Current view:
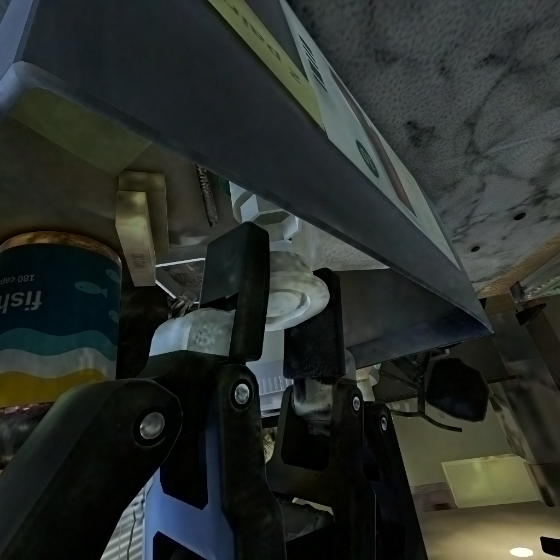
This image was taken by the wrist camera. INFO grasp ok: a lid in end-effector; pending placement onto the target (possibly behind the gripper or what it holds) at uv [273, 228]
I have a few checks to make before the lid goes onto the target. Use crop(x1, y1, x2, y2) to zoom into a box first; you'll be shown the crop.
crop(190, 160, 350, 320)
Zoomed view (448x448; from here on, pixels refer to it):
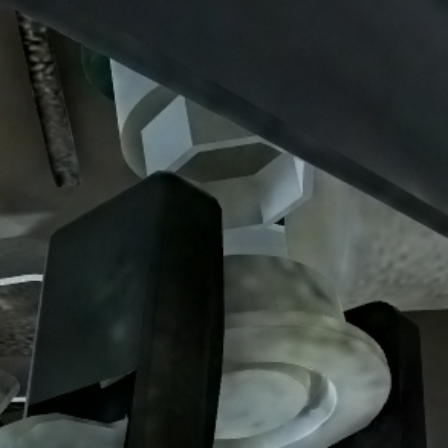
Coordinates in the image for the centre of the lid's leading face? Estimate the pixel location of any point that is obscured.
(226, 327)
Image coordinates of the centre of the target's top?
(233, 190)
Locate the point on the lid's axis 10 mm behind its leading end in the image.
(238, 398)
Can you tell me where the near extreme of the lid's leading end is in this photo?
(211, 255)
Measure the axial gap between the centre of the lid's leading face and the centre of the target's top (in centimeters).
1.98
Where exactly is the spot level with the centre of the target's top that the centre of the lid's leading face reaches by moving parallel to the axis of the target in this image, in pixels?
(203, 192)
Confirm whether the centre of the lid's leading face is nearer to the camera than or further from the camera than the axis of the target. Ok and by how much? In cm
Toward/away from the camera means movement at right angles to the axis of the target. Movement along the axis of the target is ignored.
0.08 cm nearer
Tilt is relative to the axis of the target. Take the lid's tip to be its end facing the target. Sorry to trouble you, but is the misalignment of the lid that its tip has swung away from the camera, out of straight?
Yes
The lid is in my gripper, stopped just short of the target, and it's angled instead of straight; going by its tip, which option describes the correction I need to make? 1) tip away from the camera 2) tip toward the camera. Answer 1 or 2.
2
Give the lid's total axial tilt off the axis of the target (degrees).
9
